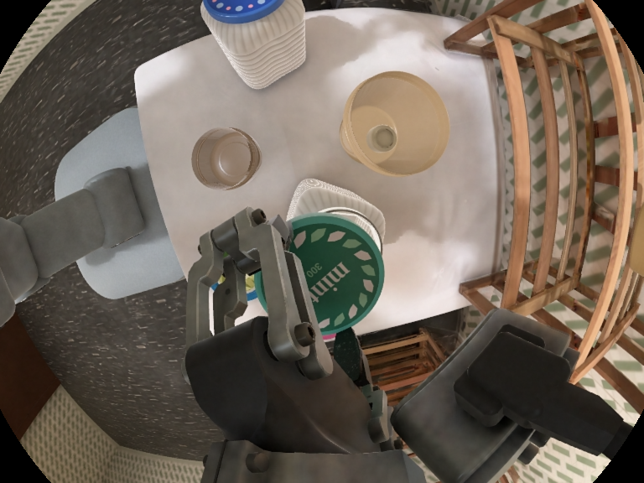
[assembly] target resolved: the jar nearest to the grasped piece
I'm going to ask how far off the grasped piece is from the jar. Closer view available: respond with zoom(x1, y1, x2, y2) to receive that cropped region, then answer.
zoom(250, 120, 460, 330)
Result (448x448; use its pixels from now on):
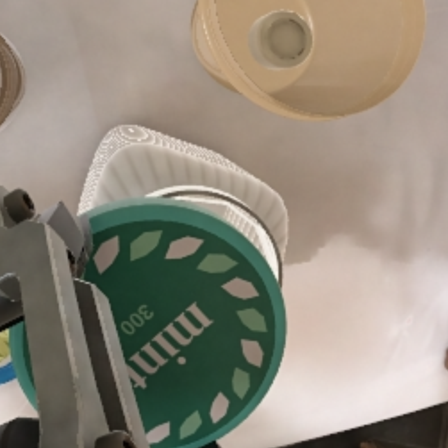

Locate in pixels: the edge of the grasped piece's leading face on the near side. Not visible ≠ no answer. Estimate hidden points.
(107, 203)

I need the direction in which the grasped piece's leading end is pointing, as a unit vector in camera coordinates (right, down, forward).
[-0.10, -0.27, 0.96]

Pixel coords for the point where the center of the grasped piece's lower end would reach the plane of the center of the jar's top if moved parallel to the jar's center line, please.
(137, 270)

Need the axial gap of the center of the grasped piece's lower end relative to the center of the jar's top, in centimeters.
6.17

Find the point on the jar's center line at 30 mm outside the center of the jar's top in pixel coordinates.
(202, 312)

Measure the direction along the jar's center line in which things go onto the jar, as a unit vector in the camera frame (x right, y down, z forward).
[-0.08, -0.30, 0.95]

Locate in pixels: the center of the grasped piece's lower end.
(147, 330)

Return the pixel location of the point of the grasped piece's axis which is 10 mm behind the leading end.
(150, 343)

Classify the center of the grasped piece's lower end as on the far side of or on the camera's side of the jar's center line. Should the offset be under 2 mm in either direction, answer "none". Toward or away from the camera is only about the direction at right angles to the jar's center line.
Camera's side

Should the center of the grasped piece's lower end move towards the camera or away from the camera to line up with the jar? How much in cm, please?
1.40 cm away

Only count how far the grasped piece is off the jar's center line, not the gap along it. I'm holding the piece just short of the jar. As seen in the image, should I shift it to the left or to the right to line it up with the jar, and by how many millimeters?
To the right, 20.4 mm

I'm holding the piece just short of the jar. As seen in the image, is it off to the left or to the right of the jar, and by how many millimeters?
To the left, 20.4 mm

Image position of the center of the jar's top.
(190, 285)
